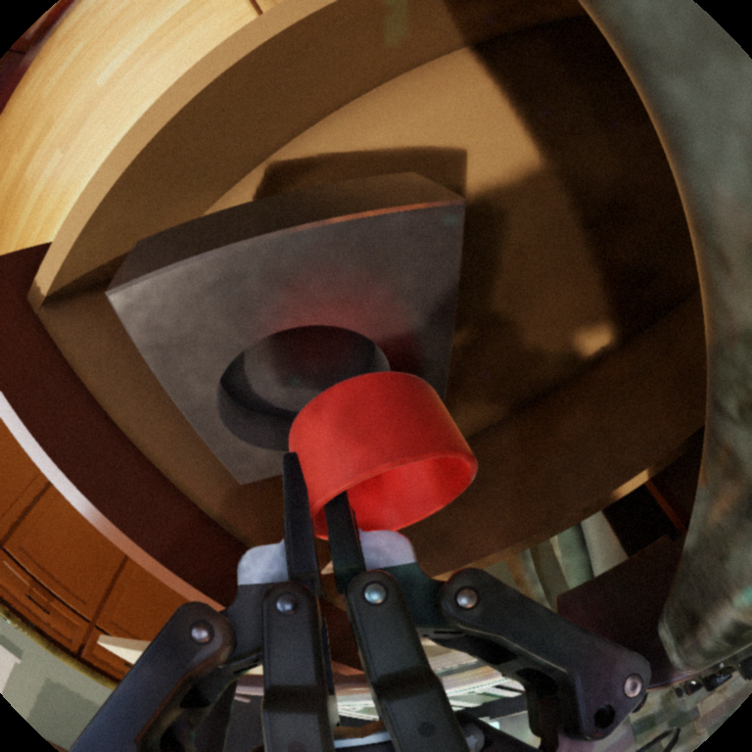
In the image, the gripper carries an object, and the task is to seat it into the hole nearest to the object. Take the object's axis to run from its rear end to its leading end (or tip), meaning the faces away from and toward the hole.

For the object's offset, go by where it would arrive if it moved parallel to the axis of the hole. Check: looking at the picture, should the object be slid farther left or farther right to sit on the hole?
Farther left

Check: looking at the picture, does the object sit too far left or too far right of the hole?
Too far right

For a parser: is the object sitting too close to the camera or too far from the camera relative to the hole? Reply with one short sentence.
It is too far from the camera.

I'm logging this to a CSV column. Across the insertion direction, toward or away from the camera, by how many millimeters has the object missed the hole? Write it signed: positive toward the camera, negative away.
-12
